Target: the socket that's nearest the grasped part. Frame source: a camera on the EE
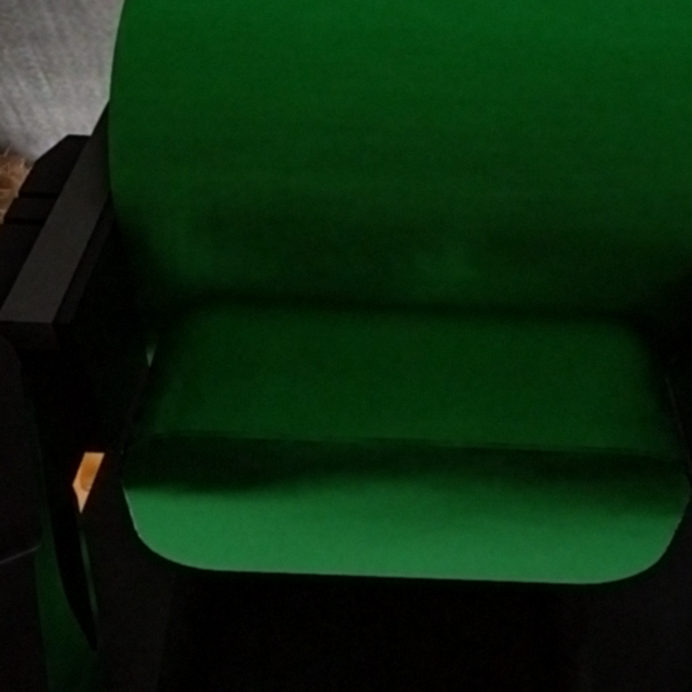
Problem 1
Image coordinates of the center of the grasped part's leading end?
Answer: (404, 385)
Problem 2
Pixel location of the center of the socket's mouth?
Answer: (387, 537)
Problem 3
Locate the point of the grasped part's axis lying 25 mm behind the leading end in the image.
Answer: (414, 261)
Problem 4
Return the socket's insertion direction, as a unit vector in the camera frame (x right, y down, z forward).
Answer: [-0.06, 0.79, 0.61]
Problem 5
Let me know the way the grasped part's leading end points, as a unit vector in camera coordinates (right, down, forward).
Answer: [-0.06, 0.80, 0.60]
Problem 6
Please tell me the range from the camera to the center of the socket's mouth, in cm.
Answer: 14.6 cm
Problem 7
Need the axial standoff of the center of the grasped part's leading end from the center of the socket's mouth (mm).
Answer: 32.3 mm
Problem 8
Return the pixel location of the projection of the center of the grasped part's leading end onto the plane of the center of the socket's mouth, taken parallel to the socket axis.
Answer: (395, 503)
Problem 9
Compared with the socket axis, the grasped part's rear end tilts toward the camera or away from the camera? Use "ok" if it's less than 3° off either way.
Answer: ok
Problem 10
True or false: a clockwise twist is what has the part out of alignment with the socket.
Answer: False
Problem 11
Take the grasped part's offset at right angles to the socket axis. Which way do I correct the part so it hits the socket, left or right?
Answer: left
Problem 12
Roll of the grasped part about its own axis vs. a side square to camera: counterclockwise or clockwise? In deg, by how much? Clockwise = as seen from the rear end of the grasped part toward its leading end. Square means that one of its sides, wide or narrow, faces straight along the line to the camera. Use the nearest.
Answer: counterclockwise, 2°
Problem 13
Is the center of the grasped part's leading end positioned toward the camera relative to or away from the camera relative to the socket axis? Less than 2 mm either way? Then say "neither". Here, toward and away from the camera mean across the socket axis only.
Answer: away
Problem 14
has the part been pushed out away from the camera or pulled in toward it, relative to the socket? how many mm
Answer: pushed out away from the camera, 5.7 mm
